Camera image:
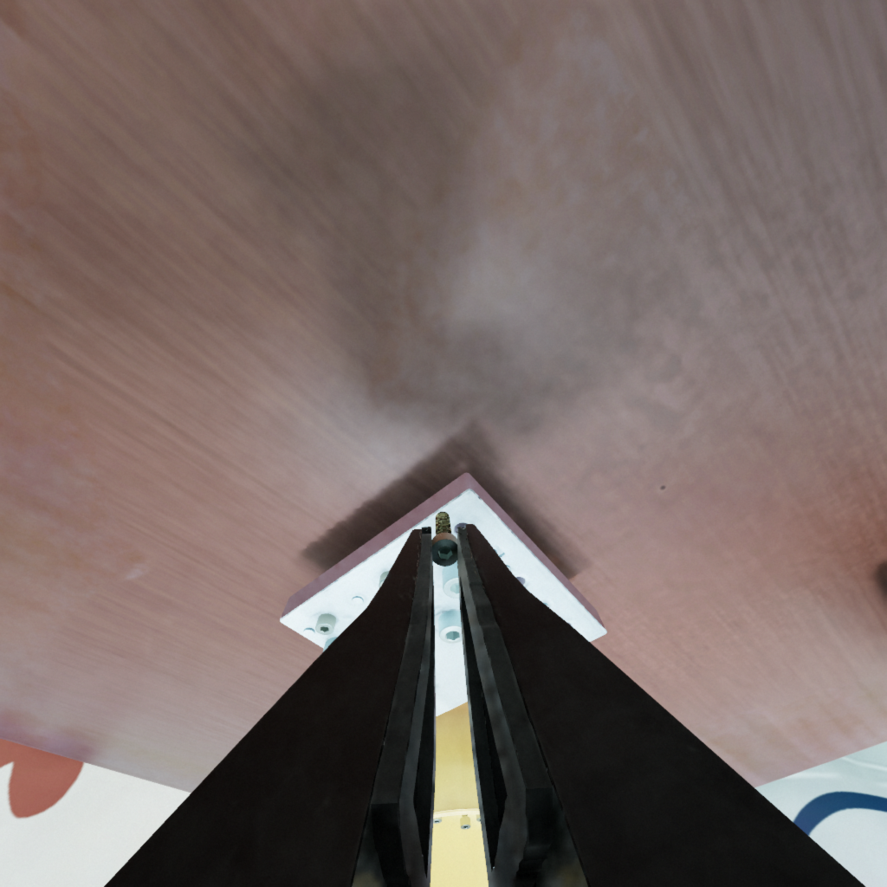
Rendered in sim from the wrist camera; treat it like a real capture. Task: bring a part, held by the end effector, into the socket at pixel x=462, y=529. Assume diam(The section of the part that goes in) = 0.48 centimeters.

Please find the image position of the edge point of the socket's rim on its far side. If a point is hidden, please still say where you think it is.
x=463, y=536
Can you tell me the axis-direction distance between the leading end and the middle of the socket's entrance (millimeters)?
11.3 mm
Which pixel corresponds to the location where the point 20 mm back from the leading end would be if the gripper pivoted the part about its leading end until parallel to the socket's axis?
x=444, y=560
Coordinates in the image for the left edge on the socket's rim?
x=454, y=530
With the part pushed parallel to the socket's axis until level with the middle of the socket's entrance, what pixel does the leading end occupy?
x=441, y=497
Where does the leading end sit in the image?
x=442, y=516
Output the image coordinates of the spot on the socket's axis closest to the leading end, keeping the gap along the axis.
x=465, y=550
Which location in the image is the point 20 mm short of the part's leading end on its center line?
x=444, y=544
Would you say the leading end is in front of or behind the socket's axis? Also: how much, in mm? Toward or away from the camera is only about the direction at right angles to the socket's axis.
In front, 16.5 mm
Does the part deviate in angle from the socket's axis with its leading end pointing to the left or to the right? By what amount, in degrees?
Left, 1 degree
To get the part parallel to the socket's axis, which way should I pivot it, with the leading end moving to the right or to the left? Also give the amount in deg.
Right, 1 degree
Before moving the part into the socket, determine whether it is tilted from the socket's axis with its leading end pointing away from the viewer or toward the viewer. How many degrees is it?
Away, 16 degrees
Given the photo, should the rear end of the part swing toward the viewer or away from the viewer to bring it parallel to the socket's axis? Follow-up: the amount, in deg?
Away, 16 degrees
